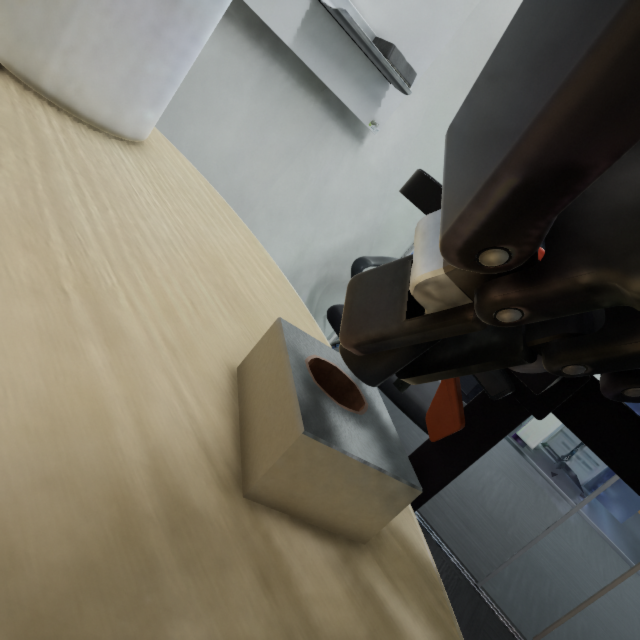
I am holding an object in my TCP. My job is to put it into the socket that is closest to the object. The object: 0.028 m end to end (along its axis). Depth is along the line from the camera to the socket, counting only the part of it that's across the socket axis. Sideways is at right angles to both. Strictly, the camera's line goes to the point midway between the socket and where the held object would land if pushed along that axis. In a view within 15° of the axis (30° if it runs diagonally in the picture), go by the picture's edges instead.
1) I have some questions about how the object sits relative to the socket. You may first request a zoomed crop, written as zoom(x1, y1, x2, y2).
zoom(280, 340, 390, 450)
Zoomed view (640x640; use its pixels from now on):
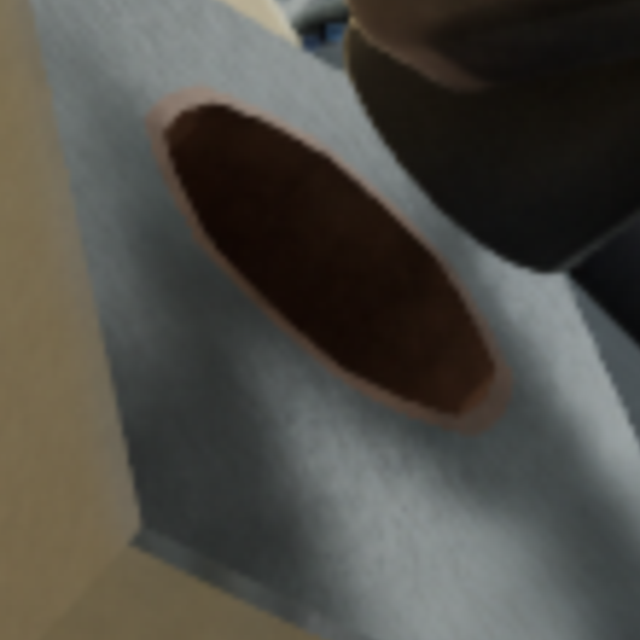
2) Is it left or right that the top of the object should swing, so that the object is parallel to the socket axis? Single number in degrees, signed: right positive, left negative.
-6
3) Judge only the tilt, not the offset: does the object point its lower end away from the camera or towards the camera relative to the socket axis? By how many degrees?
away, 3°
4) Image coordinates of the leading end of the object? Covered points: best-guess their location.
(458, 143)
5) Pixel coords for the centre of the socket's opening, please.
(332, 253)
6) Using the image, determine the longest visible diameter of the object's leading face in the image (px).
335 px
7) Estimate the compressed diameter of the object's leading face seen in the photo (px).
119 px
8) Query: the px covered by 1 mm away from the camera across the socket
7.5
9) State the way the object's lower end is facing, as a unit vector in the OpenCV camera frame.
[-0.68, 0.64, 0.36]
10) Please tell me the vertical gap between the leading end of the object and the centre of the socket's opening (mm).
8 mm
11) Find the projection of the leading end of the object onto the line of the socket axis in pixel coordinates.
(444, 131)
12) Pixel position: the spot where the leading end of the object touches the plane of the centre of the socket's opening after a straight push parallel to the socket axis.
(346, 264)
